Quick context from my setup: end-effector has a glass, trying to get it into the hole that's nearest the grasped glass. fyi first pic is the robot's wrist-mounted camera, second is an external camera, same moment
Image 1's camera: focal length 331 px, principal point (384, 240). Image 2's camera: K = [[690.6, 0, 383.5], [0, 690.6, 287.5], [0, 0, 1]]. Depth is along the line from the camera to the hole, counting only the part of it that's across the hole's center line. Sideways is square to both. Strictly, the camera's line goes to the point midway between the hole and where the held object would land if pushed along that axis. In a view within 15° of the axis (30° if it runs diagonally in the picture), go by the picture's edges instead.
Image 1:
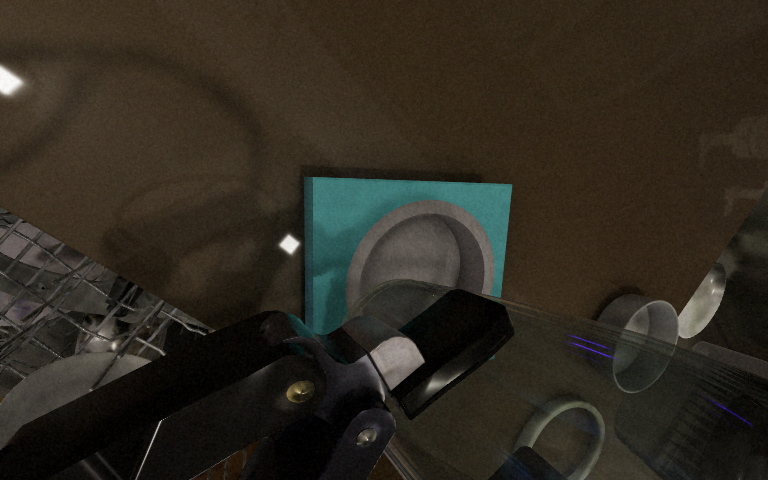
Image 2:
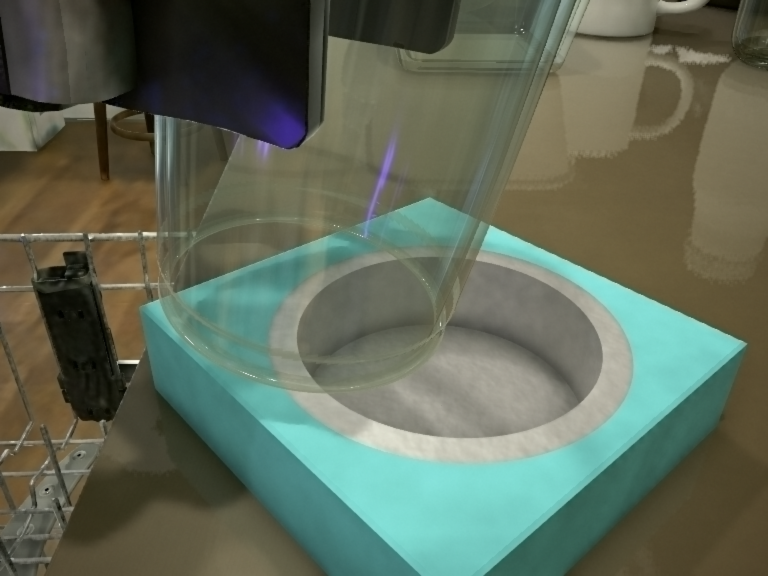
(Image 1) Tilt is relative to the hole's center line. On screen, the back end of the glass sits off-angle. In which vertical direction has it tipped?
Up

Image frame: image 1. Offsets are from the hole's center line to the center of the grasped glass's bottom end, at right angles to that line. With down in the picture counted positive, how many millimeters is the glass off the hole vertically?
32.9 mm

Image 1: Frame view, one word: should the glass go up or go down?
up

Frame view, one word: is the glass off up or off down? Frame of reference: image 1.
down

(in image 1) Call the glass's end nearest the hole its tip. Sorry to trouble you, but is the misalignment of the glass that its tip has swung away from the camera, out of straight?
No

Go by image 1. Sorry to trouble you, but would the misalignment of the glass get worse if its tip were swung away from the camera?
No
